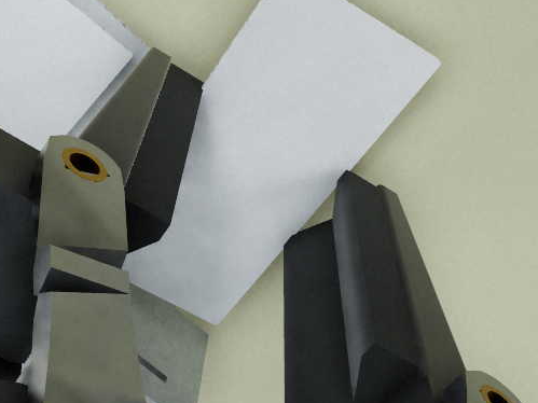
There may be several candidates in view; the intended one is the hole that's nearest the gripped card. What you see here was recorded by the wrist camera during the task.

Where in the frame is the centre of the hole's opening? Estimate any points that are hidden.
[108, 334]
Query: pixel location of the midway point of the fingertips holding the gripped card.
[245, 167]
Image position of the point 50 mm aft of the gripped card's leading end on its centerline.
[284, 119]
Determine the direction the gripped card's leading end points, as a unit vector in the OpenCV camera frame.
[-0.50, 0.72, 0.48]
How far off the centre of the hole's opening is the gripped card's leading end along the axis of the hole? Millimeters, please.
11.2 mm
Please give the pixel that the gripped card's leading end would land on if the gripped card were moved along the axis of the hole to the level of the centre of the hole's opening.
[120, 318]
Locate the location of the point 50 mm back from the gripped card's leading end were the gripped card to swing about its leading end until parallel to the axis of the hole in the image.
[321, 152]
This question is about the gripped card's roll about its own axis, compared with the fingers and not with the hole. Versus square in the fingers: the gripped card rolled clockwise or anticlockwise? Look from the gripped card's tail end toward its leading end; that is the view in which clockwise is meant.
anticlockwise
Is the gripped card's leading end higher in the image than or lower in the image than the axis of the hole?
higher
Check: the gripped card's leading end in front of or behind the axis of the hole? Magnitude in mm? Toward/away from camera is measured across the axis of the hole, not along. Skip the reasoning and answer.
behind, 7.4 mm
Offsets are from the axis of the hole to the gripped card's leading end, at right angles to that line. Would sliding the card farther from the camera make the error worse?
Yes
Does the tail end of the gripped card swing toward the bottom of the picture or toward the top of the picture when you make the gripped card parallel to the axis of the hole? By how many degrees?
down, 11°
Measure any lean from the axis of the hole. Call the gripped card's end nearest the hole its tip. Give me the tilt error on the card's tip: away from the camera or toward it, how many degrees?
Away from the camera, 2°
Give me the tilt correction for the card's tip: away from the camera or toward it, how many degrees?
Toward the camera, 2°
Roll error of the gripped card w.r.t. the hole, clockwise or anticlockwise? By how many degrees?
anticlockwise, 6°
